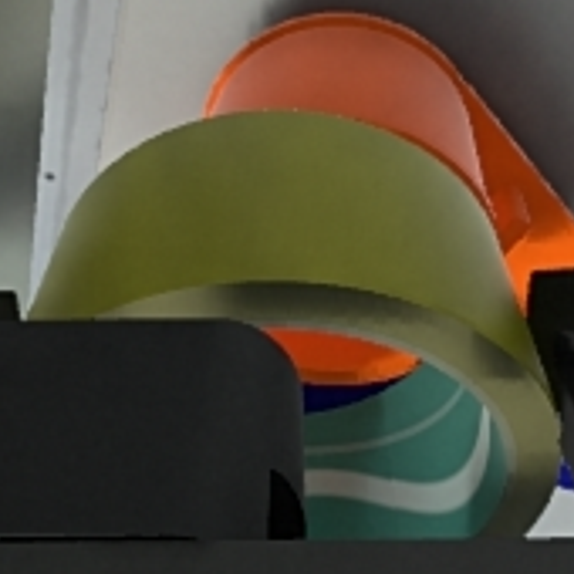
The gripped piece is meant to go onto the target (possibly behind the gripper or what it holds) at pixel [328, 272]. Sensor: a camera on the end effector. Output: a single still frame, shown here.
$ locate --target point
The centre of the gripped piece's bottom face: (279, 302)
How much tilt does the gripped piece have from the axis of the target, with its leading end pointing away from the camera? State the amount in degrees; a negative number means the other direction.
-1
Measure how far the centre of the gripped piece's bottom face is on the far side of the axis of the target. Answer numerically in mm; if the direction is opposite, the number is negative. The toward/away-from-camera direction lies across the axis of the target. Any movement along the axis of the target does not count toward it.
4
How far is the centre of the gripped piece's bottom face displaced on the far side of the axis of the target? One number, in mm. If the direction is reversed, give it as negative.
4
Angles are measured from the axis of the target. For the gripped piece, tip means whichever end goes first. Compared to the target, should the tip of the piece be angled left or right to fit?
Right.
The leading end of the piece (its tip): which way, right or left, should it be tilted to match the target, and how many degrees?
Right, 5°
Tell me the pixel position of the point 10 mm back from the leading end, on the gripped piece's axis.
(279, 336)
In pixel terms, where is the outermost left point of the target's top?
(161, 252)
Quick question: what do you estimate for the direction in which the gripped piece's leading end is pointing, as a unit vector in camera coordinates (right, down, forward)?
[-0.01, -0.61, 0.79]
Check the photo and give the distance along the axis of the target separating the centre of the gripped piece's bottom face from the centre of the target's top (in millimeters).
7 mm
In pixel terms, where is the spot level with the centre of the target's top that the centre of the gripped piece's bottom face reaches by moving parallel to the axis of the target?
(283, 280)
